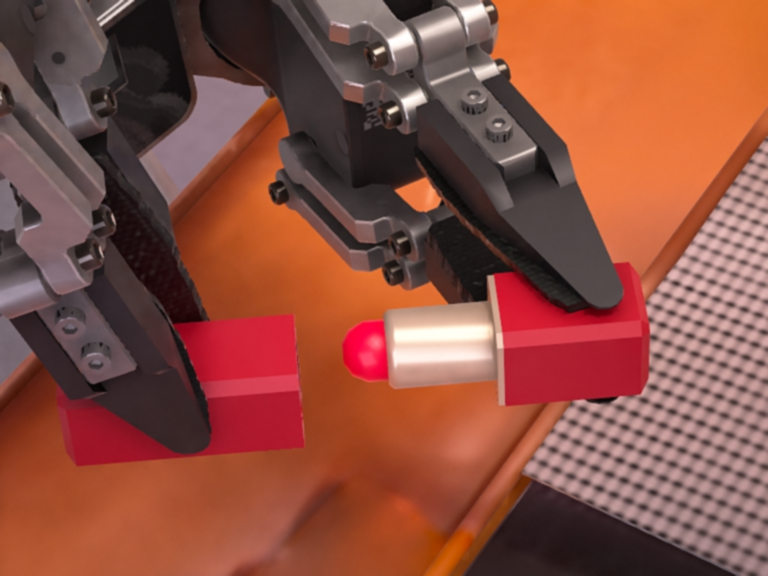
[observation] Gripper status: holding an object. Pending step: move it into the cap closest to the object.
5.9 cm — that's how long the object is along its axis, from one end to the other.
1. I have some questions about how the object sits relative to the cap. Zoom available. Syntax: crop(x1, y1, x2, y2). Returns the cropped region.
crop(280, 150, 640, 510)
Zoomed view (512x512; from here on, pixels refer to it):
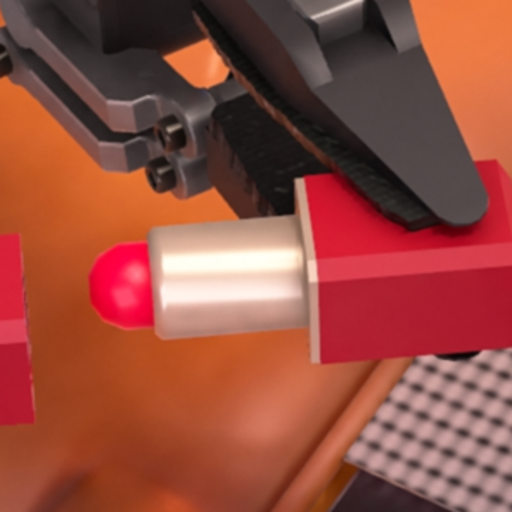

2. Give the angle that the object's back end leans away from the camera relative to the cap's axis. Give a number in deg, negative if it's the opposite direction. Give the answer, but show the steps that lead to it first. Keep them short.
Leading end at (89,289)
50 mm back along its center line: (450,258)
If it were straight, that would be at (450,259)
The difference has a component of 0.1 px towards the camera
At about 0.71 px/mm, that's 0.1 / 0.71 = 0.1 mm
Its back end leans asin(0.1 / 50) = 0° that way
So: 0

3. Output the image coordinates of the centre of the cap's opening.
(27,327)

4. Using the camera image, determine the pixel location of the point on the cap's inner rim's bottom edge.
(32,388)

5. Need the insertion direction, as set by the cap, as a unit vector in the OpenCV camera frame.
[-1.00, 0.08, -0.02]

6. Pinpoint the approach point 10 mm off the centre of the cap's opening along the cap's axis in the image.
(100,321)

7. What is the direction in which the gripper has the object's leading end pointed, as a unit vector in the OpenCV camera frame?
[-1.00, 0.09, -0.02]

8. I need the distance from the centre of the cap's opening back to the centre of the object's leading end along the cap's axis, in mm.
8.9 mm

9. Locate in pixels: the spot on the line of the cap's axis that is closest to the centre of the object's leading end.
(92,322)

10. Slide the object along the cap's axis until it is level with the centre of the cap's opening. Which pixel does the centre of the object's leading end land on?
(24,294)
